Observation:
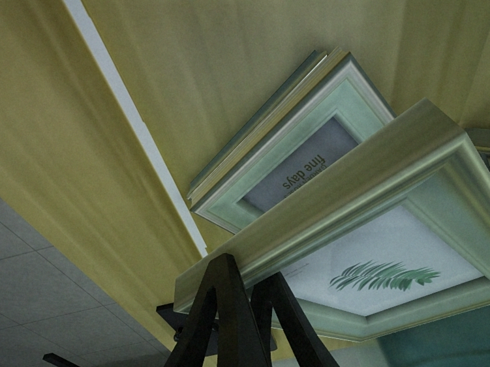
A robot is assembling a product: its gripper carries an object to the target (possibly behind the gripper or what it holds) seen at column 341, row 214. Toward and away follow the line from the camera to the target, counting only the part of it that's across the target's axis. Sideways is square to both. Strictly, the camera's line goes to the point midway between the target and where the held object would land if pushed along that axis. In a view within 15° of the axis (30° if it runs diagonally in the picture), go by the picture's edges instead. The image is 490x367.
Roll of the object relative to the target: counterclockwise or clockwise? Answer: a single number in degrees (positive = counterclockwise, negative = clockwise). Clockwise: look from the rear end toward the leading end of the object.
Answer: 2
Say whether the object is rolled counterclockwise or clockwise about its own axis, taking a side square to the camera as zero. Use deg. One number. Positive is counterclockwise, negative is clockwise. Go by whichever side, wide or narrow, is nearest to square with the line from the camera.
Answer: 20
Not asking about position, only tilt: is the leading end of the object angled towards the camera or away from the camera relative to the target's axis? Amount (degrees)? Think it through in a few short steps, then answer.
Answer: If it were straight, the object would be seen about 62° from end-on
It's seen about 69° from end-on
Its rear end leans 69 - 62 = 7° away from the camera, so its leading end points towards the camera
=> 7° towards
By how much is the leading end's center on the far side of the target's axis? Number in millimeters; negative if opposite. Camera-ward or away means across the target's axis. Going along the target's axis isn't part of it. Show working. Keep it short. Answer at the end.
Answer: Leading end at (368, 266), target at (341, 214)
Gap along the axis ≈ 51.7 mm
Pushed straight on, it lands at (337, 211)
Its miss has a component of 4.8 px towards the camera
Scale that way ≈ 0.83 px/mm
Offset = 4.8 / 0.83 = 5.8 mm
=> -5.8
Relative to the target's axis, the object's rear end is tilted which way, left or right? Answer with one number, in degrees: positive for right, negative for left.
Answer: -5
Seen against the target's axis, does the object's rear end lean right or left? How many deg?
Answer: 5° left
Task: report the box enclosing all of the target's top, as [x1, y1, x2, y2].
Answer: [191, 56, 470, 290]
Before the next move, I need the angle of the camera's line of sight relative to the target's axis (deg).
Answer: 51
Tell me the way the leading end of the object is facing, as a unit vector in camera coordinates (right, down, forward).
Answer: [-0.09, -0.73, 0.68]
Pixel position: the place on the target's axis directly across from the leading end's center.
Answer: (373, 270)
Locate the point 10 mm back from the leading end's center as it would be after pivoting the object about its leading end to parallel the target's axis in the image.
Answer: (376, 281)
